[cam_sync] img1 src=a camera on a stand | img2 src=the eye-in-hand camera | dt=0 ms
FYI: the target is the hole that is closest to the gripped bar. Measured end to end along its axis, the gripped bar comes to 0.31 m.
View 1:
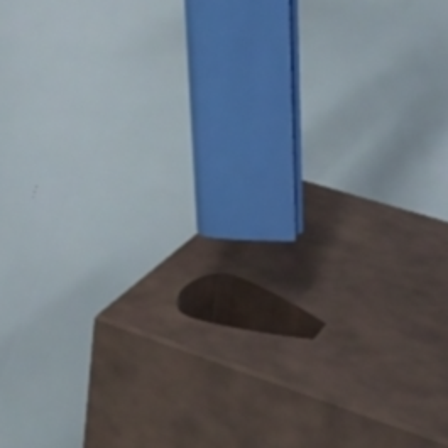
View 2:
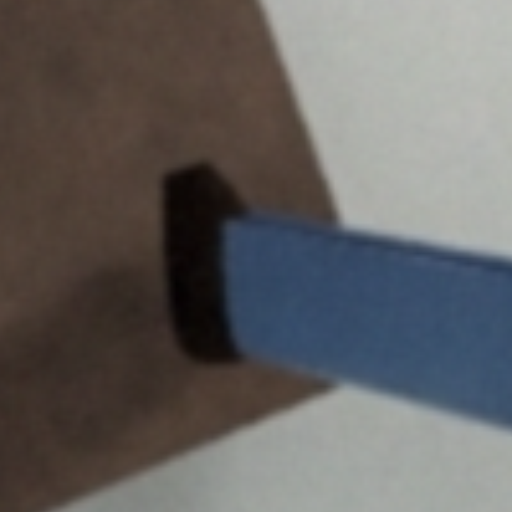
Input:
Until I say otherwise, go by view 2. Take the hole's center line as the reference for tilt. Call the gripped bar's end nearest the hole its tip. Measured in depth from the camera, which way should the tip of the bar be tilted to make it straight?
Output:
Away from the camera
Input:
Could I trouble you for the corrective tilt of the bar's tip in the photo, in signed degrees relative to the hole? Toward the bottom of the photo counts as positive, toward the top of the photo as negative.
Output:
+8°
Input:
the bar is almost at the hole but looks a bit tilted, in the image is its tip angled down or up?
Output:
its tip is angled up.
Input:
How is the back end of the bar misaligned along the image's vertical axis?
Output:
Tilted down
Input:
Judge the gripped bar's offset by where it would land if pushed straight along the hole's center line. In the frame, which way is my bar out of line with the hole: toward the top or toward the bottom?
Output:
bottom
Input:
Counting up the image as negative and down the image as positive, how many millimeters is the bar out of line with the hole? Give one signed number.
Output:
+2.2 mm
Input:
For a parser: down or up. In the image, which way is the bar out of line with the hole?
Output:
down
